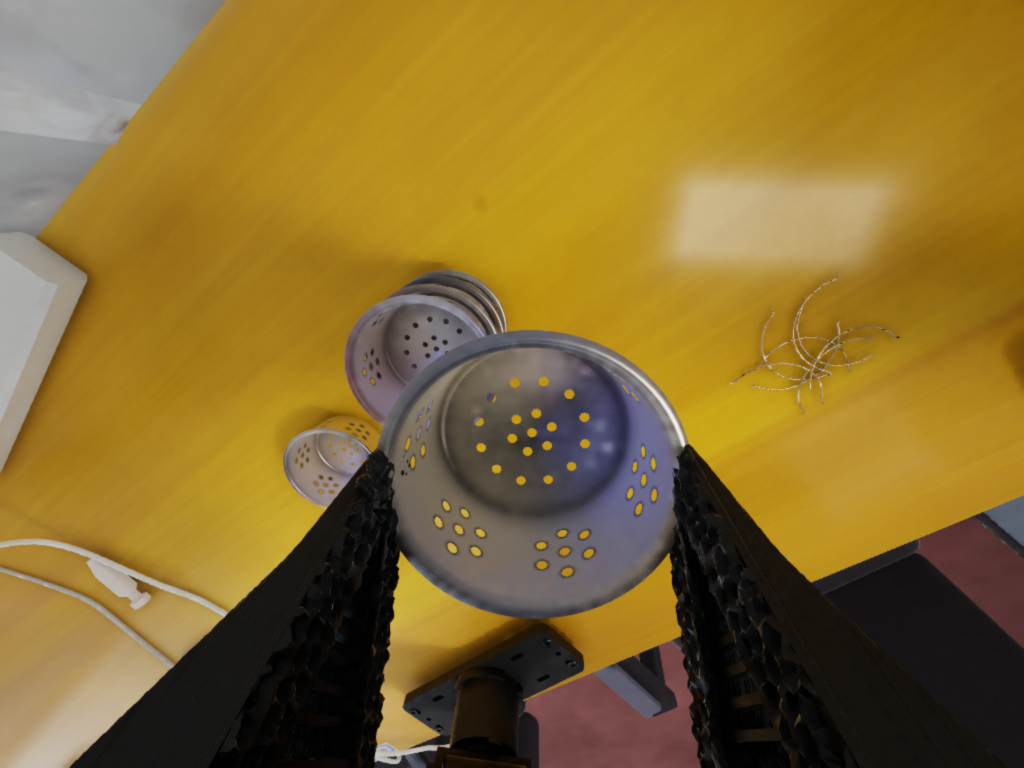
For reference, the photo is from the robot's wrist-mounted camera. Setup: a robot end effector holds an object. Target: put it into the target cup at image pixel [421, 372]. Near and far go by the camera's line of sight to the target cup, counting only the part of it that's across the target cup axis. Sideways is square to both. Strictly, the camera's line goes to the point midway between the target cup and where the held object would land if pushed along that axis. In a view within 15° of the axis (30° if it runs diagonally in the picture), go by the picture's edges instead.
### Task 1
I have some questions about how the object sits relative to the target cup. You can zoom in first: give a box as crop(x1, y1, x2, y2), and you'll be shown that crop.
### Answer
crop(270, 150, 860, 740)
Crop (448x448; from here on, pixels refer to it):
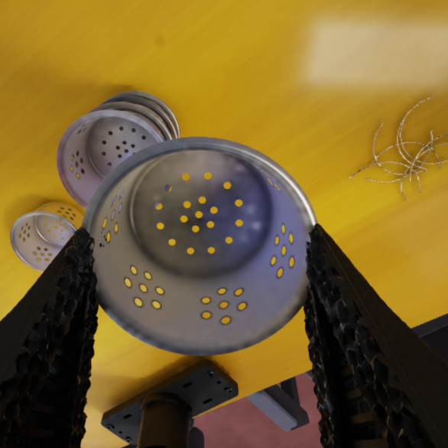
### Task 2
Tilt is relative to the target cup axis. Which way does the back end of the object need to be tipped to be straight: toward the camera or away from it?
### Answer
The back end needs to be tipped away from the camera.
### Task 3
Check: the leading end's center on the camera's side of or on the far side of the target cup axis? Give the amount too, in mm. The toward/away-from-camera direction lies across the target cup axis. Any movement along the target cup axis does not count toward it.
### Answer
27.1 mm to the camera's side
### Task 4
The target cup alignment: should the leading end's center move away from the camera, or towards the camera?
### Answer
Away
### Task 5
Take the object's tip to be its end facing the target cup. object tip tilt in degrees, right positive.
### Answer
3
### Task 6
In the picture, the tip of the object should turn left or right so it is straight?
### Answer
left
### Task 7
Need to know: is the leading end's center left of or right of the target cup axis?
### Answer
Right
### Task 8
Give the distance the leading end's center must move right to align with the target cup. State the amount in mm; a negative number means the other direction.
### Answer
-47.1
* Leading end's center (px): (198, 214)
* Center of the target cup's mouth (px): (114, 169)
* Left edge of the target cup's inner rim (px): (62, 150)
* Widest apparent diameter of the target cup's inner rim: 110 px
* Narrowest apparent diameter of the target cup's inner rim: 96 px
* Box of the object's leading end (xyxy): [128, 143, 271, 277]
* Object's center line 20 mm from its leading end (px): (198, 235)
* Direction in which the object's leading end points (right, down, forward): [0.05, -0.26, 0.96]
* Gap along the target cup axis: 69.5 mm
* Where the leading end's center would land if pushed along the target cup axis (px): (200, 157)
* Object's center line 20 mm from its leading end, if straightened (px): (198, 242)
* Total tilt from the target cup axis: 8°
